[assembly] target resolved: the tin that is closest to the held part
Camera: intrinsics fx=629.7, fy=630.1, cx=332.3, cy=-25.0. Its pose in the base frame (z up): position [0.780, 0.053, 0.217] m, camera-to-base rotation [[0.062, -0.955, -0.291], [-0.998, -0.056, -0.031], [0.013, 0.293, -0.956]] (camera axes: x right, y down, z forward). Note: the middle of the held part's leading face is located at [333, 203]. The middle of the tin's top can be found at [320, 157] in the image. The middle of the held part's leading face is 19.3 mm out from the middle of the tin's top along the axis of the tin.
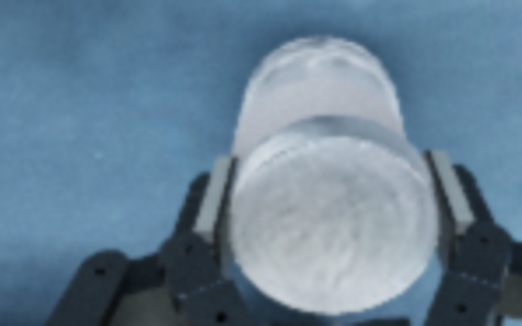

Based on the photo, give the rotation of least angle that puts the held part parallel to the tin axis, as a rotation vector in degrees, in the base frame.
[-1, 0, 0]
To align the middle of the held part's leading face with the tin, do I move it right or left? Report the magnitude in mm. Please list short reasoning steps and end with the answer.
Leading end at [333, 203], tin at [320, 157]
Gap along the axis ≈ 19.3 mm
Pushed straight on, it lands at [332, 166]
Its miss has a component of 12.5 px right
Scale that way ≈ 3.0 px/mm
Offset = 12.5 / 3.0 = 4.2 mm
So: Left, 4.2 mm
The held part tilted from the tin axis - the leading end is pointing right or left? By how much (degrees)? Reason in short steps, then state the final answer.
Leading end at [333, 203]
10 mm back along its center line: [334, 225]
If it were straight, that would be at [333, 225]
The difference has a component of 0.6 px right
At about 3.45 px/mm, that's 0.6 / 3.45 = 0.2 mm
Its back end leans asin(0.2 / 10) = 1° that way, so its leading end points left
So: Left, 1°
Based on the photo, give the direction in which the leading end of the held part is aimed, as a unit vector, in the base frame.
[0.00, 0.02, -1.00]
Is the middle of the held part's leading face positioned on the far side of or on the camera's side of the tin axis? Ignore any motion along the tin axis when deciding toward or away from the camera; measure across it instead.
Far side
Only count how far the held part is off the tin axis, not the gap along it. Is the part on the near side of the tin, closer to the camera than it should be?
No
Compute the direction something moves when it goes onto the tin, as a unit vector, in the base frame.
[0.00, 0.00, -1.00]
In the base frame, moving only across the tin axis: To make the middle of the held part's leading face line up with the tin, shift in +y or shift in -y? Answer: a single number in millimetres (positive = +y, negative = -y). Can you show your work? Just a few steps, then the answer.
Move right ≈ -4.2 mm, along [0.06, -1.00, 0.00]
Move away from the camera ≈ -3.5 mm, along [-1.00, -0.06, 0.00]
y: -4.2 × -1.0 + -3.5 × -0.06 = 4.4 mm
So: 4.4
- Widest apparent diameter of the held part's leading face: 201 px
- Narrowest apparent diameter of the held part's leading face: 170 px
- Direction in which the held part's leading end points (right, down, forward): [-0.03, -0.29, 0.96]
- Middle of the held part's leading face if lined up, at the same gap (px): [319, 194]
